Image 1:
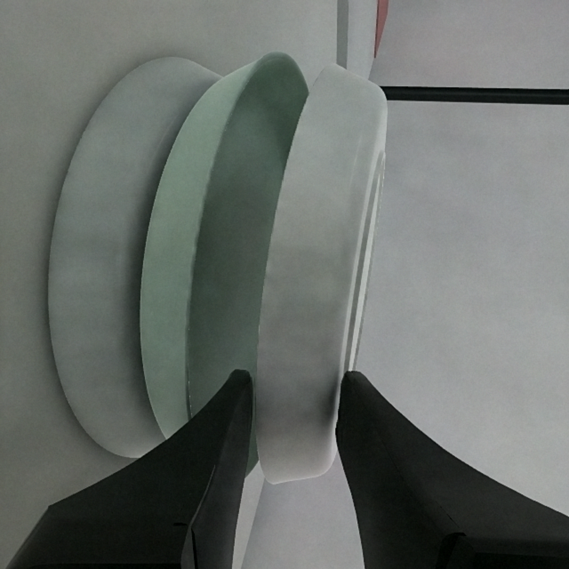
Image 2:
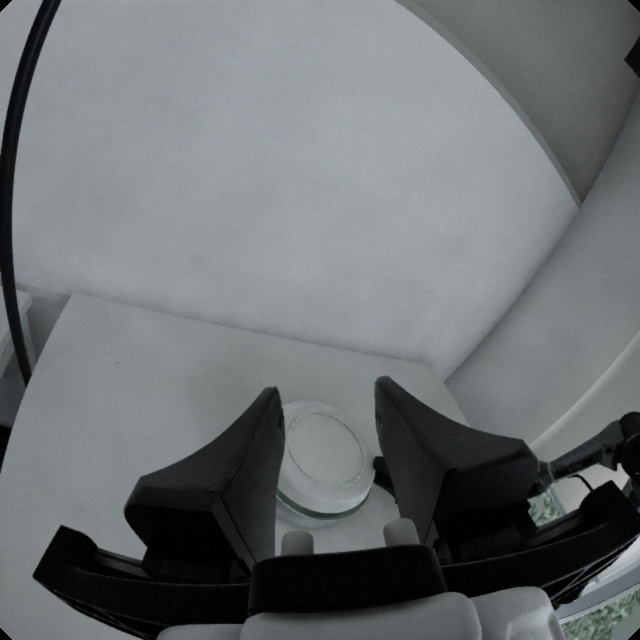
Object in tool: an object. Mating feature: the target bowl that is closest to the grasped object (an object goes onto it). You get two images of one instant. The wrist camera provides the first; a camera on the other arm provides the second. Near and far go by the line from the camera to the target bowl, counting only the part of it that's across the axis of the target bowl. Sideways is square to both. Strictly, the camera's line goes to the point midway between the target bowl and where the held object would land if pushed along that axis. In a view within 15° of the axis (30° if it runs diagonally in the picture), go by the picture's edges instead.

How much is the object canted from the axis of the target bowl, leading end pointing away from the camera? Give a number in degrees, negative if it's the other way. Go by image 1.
1
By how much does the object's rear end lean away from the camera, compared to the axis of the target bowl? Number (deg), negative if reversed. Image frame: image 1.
-1
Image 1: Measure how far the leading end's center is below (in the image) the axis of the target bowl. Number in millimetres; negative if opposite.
-1
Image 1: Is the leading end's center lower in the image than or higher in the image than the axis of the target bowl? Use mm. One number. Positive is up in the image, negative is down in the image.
1
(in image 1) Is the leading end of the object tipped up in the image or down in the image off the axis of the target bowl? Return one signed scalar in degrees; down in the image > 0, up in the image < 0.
-1
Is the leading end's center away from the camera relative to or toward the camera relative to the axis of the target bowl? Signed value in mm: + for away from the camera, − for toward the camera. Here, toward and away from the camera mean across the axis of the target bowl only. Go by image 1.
9
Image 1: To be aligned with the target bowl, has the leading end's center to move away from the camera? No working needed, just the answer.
no
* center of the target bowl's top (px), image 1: [281, 276]
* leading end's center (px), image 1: [318, 279]
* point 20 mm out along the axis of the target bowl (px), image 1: [322, 282]
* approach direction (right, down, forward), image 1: [-0.96, -0.13, 0.23]
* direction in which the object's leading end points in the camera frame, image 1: [-0.96, -0.15, 0.24]
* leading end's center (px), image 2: [320, 454]
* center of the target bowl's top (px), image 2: [320, 462]
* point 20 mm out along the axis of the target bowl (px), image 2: [326, 456]
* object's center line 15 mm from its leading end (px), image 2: [325, 449]
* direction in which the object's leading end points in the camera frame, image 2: [-0.47, 0.74, 0.49]
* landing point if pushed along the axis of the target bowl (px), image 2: [315, 459]
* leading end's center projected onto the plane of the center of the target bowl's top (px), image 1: [286, 274]
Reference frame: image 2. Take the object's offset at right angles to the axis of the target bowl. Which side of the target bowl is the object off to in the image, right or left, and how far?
Left, 9 mm
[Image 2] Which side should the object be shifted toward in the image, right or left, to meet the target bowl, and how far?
Right, 9 mm
